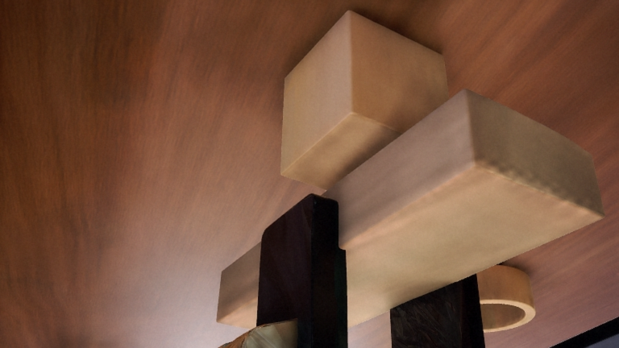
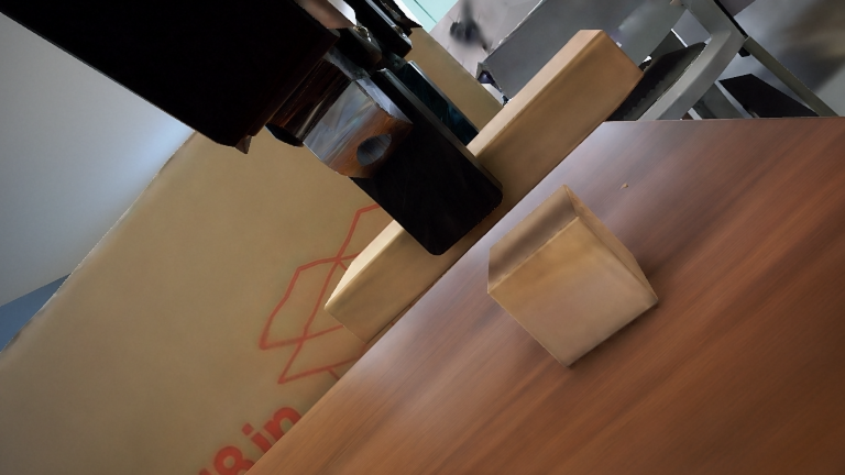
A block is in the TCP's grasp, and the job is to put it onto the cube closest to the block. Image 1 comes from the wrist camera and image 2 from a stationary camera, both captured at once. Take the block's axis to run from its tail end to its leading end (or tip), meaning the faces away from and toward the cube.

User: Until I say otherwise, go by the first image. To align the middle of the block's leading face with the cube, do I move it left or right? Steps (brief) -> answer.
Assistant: Leading end at (370, 217), cube at (365, 166)
Gap along the axis ≈ 11.4 mm
Pushed straight on, it lands at (369, 172)
Its miss has a component of 2.8 px right
Scale that way ≈ 4.48 px/mm
Offset = 2.8 / 4.48 = 0.6 mm
Answer: Left
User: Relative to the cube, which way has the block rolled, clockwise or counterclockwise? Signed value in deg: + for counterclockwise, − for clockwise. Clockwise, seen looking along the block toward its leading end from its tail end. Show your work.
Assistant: Across its leading end, its midline runs from (313, 198) to (423, 233)
Matched to the cube, that would run from (313, 198) to (422, 233)
So it's rolled about 1° counterclockwise
Answer: +1
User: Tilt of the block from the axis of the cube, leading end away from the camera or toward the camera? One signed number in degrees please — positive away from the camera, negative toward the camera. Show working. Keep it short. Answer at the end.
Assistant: If it were straight, the block would be seen about 62° from end-on
It's seen about 63° from end-on
Its tail end leans 63 - 62 = 1° away from the camera, so its leading end points toward the camera
Answer: -1
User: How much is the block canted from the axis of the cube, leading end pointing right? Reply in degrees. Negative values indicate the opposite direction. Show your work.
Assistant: Leading end at (370, 217)
10 mm back along its center line: (371, 259)
If it were straight, that would be at (372, 259)
The difference has a component of 0.5 px left
At about 4.82 px/mm, that's 0.5 / 4.82 = 0.1 mm
Its tail end leans asin(0.1 / 10) = 1° that way, so its leading end points right
Answer: +1
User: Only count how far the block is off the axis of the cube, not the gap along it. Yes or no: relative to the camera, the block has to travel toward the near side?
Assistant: Yes
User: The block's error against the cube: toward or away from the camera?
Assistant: Away
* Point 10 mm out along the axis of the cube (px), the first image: (367, 205)
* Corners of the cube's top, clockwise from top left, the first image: (277, 175), (351, 111), (460, 156), (377, 209)
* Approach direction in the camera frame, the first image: [0.02, -0.85, 0.52]
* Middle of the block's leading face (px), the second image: (491, 210)
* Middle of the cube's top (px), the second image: (527, 234)
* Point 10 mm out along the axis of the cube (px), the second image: (500, 207)
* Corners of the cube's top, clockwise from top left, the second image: (487, 248), (565, 180), (579, 215), (484, 294)
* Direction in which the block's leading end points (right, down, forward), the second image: [0.73, 0.67, 0.16]
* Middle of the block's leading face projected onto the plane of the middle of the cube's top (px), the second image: (522, 241)
